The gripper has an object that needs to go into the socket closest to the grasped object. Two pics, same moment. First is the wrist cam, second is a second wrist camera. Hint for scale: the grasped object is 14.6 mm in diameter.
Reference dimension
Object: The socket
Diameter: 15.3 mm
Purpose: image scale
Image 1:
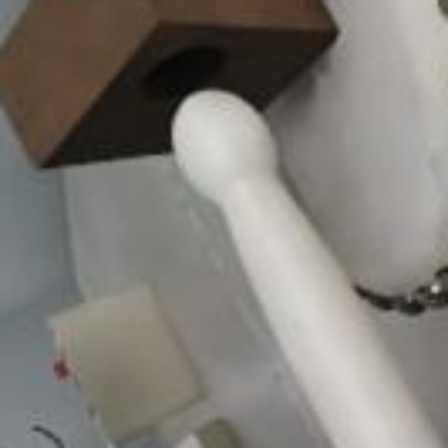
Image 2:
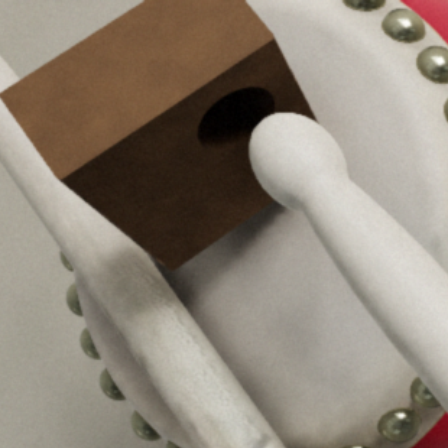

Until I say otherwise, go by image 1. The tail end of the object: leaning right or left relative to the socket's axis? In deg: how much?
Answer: 1° right
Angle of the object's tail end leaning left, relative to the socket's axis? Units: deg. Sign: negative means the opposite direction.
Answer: -1
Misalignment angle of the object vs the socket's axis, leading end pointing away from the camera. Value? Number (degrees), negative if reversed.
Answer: 1
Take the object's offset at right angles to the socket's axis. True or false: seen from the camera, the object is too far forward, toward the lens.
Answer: True
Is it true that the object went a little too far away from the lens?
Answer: No
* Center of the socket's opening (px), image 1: [184, 73]
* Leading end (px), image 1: [196, 96]
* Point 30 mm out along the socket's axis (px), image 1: [269, 232]
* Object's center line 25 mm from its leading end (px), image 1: [272, 233]
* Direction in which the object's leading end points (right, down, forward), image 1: [-0.49, -0.86, 0.11]
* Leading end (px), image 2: [266, 124]
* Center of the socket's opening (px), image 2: [237, 119]
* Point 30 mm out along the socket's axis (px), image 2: [332, 241]
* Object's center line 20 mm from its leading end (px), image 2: [333, 204]
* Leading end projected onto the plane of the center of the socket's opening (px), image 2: [245, 98]
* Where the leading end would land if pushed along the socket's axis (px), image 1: [177, 61]
